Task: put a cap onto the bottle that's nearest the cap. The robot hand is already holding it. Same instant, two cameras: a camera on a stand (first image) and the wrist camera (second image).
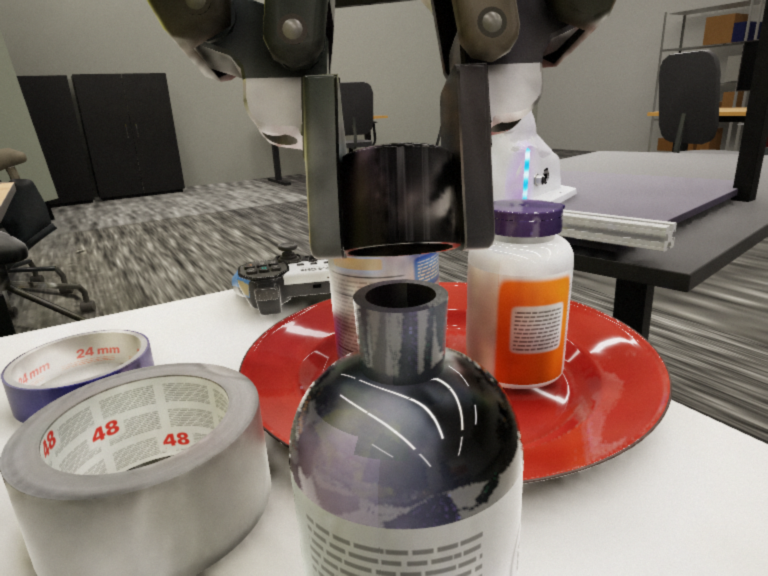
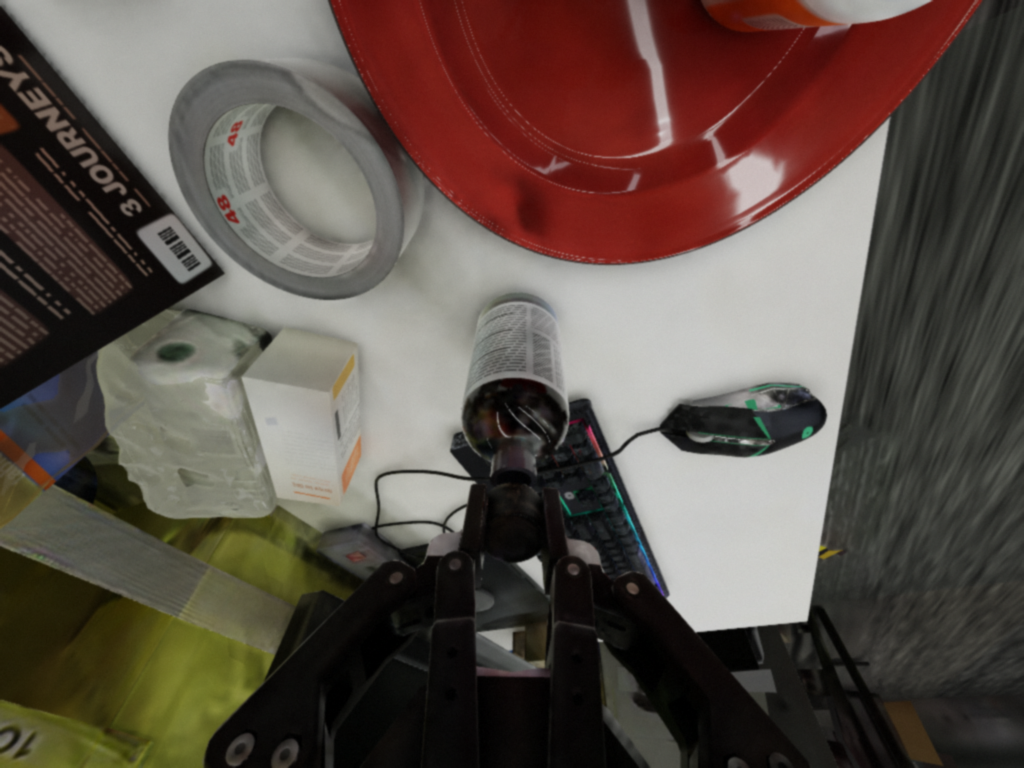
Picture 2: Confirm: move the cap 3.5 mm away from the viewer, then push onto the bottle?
Not yet. That move goes the wrong way. Swing the cap's rear end 21 degrees away from the viewer, pivoting on its leading end. Move the cap 3.5 mm toward the viewer. Then push it straight on.

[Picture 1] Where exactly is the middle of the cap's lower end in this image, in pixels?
(400, 250)

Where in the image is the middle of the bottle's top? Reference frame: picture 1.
(400, 294)

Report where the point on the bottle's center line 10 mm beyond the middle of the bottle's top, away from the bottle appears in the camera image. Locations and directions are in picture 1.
(398, 253)

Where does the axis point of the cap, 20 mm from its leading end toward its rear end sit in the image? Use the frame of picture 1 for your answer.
(394, 160)

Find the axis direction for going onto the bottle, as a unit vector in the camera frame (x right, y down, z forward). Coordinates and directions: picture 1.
[0.04, 0.94, 0.33]

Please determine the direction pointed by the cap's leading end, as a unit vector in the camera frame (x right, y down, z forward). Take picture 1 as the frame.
[0.06, 1.00, -0.03]

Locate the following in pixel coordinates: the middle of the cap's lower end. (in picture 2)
(512, 506)

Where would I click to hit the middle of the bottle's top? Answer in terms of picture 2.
(513, 480)

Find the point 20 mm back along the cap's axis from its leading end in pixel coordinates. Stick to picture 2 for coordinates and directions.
(512, 539)

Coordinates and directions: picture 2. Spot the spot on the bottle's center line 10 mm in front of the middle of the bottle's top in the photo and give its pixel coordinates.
(513, 499)

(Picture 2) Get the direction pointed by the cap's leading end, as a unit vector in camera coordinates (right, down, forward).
[0.01, -0.35, 0.94]

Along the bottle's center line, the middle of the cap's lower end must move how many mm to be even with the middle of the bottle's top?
11.6 mm

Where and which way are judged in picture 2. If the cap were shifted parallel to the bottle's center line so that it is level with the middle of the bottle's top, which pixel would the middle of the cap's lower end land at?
(513, 484)

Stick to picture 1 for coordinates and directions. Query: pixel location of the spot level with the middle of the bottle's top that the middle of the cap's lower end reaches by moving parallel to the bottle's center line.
(402, 299)
